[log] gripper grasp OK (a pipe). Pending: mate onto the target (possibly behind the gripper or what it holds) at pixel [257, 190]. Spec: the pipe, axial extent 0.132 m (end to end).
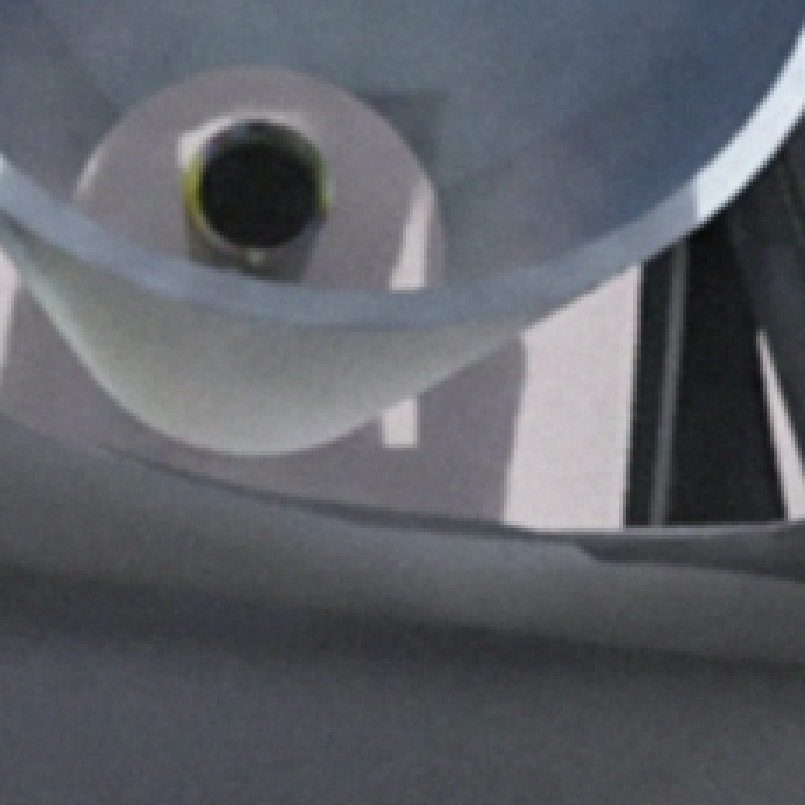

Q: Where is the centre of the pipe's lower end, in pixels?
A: (255, 249)
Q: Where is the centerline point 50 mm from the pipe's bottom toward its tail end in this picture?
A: (273, 162)
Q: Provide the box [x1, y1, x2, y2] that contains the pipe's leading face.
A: [51, 56, 455, 453]
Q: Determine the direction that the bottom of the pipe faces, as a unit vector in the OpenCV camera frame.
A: [-0.11, 0.24, 0.96]
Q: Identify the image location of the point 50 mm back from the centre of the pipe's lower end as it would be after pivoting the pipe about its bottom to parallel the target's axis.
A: (269, 162)
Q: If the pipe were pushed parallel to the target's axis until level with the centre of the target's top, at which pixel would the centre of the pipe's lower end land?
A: (253, 260)
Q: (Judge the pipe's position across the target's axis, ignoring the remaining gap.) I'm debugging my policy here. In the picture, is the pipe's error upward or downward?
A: Downward
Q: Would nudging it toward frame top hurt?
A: No
